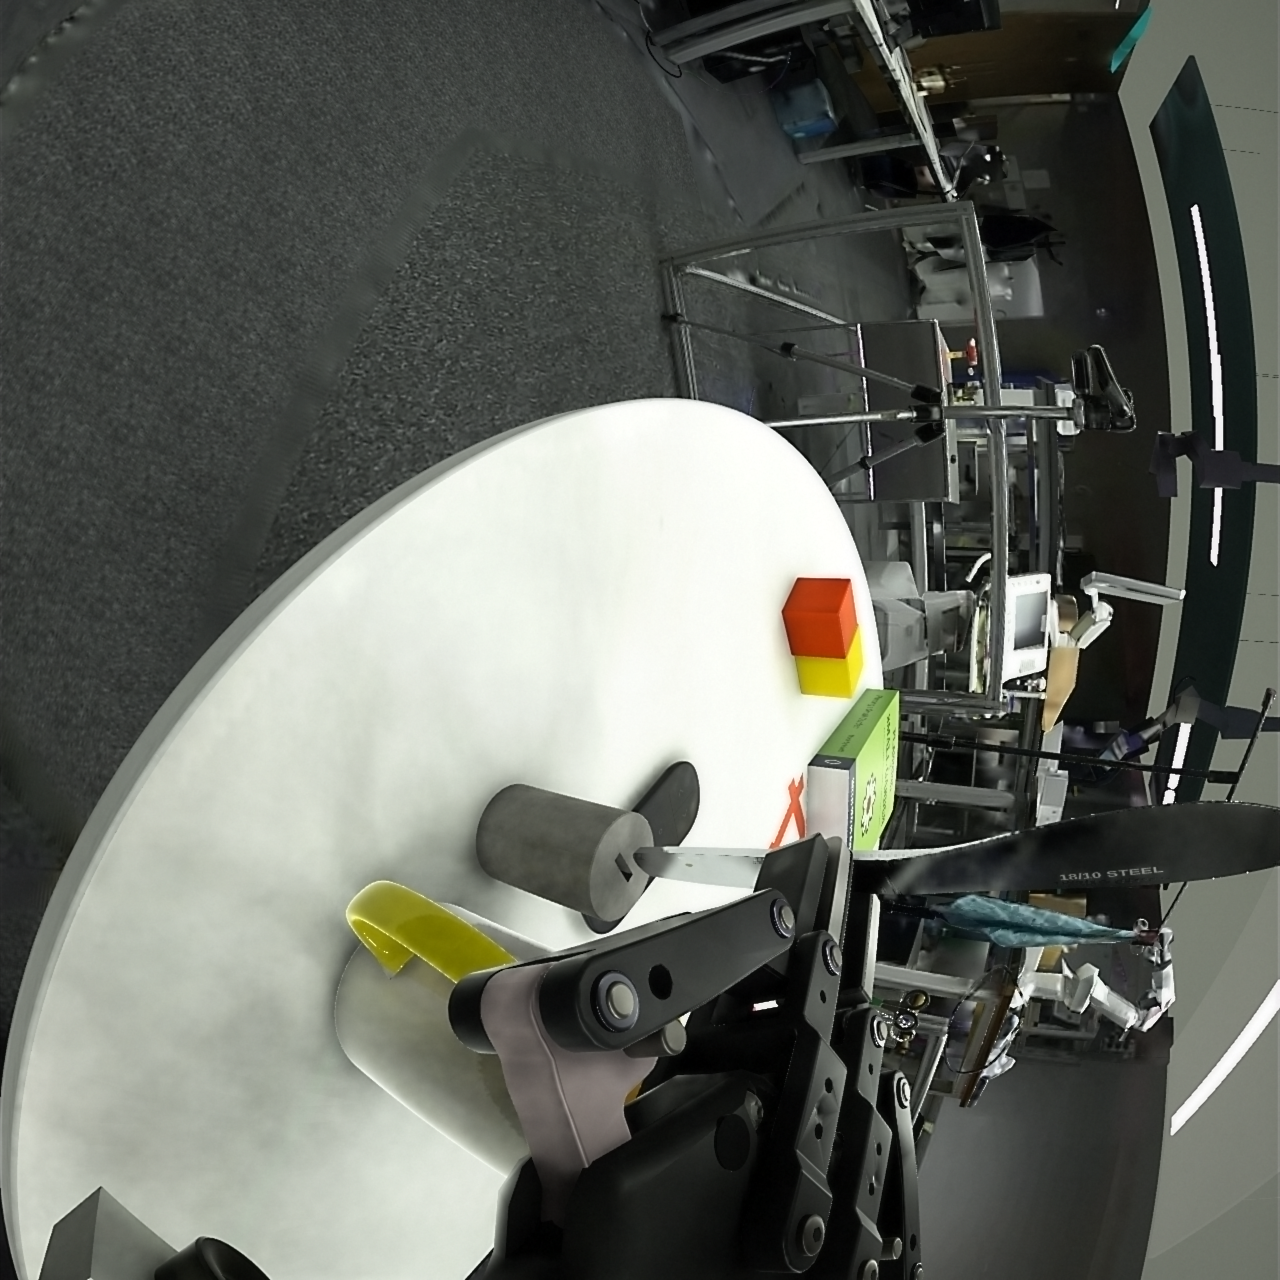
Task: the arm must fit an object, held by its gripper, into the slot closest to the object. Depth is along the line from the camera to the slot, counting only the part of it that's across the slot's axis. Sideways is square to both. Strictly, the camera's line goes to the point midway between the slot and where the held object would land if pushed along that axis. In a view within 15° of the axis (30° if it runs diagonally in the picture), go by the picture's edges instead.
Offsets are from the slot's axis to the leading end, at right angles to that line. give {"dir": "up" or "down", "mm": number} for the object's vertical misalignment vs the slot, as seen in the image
{"dir": "up", "mm": 4.1}
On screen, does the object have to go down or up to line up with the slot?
Down
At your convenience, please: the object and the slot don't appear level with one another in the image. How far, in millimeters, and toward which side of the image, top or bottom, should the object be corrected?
Toward the bottom, 4.1 mm
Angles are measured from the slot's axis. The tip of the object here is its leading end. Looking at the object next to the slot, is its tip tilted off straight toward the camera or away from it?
Its tip is tilted off away from the camera.
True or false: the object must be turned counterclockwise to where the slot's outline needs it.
True
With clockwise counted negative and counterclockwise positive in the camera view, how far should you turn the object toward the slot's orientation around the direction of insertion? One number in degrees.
+9°
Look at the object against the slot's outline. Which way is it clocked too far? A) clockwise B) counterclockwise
A
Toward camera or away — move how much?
3.7 mm toward the camera.
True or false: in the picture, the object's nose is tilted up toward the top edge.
False
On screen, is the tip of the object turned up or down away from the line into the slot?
down
